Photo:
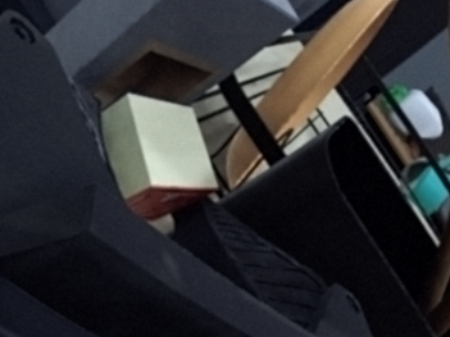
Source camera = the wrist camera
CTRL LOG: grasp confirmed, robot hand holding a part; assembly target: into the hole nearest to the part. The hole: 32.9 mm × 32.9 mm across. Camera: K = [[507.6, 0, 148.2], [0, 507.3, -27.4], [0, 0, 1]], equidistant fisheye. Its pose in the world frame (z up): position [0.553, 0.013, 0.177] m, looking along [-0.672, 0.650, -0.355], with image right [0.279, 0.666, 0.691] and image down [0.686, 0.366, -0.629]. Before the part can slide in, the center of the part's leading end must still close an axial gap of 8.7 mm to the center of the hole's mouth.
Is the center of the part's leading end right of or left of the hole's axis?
Left

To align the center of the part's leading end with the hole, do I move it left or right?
Right

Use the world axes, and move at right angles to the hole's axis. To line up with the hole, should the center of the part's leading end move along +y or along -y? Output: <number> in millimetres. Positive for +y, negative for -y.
5

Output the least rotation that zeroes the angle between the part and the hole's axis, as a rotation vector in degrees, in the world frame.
[0, -4, 0]

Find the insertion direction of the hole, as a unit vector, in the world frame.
[-1.00, -0.02, 0.00]

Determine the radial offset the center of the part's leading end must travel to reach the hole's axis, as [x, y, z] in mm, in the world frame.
[-0.1, 5.4, 6.8]

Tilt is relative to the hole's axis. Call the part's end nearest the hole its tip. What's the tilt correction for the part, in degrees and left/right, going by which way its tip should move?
3.3° left

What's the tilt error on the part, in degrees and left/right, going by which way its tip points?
3.3° right

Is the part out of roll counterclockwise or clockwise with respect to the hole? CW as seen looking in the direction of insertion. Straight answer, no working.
Counterclockwise
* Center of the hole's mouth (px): (148, 90)
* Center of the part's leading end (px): (130, 119)
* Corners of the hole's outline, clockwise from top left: (80, 106), (150, 49), (213, 73), (147, 121)
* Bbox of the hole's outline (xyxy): [80, 49, 213, 121]
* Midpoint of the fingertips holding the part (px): (158, 141)
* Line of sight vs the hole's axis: 61.0°
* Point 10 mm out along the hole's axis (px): (157, 115)
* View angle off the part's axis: 65.8°
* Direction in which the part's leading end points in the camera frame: [-0.24, -0.73, 0.64]
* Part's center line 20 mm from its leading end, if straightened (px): (148, 174)
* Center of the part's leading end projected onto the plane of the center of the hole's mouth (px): (123, 97)
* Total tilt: 3.9°
